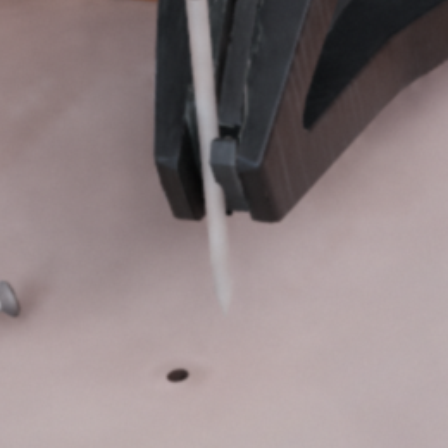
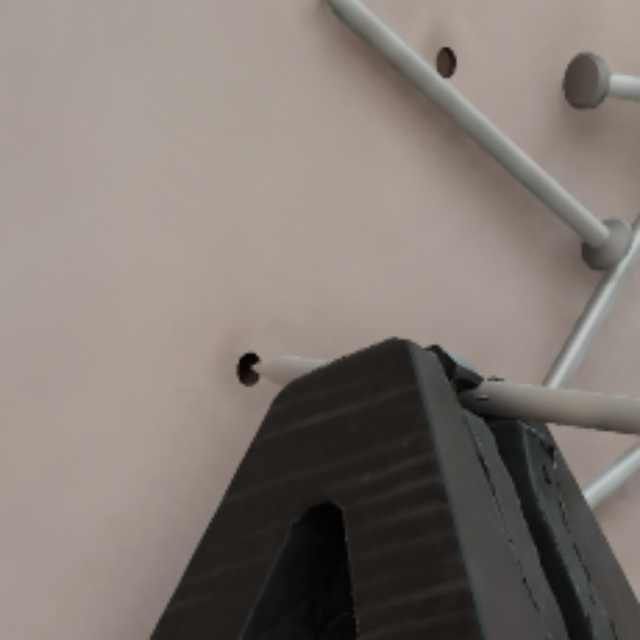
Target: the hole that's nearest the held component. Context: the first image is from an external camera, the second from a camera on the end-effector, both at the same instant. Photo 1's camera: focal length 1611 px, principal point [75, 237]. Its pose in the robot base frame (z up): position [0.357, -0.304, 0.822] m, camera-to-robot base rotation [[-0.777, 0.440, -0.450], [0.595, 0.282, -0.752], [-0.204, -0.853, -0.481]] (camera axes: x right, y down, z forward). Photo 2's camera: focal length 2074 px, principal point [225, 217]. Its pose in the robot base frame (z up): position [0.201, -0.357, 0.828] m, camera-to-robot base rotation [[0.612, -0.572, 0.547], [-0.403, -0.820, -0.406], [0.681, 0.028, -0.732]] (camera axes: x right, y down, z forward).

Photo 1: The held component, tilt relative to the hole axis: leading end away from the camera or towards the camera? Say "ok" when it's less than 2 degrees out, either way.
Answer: ok
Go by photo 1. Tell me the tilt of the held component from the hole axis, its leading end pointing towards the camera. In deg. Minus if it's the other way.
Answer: 0
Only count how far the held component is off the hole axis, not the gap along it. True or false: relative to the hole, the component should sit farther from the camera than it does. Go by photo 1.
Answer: True
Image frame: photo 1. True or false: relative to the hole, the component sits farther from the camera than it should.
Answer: False
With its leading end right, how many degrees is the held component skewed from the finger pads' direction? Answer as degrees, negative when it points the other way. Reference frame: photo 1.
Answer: 0
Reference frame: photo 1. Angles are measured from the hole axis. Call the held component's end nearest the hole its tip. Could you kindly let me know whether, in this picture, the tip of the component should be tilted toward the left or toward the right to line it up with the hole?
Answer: The tip should be tilted toward the right.
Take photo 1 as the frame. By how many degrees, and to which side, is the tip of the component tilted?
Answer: 5° to the left
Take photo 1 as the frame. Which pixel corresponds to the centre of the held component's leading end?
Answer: [225, 315]
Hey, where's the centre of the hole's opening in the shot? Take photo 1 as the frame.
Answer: [177, 375]
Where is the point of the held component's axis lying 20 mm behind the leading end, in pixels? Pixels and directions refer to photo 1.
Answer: [210, 148]
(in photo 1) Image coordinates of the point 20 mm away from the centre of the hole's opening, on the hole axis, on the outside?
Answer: [144, 218]
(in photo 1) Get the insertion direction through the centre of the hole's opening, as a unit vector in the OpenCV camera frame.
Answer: [0.20, 0.85, 0.48]
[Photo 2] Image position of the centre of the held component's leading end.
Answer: [254, 367]
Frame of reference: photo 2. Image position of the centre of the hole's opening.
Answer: [249, 369]
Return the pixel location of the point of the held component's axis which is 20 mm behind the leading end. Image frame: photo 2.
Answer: [469, 395]
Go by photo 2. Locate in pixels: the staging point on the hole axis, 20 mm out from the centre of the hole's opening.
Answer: [466, 395]
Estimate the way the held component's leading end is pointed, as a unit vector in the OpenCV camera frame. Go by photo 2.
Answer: [-0.62, -0.02, 0.79]
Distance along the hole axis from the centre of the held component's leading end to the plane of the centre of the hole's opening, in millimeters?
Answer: 7 mm
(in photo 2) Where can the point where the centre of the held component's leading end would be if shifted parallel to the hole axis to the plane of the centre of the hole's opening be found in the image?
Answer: [182, 359]
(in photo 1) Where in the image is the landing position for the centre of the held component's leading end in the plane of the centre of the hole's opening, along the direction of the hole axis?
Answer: [235, 369]
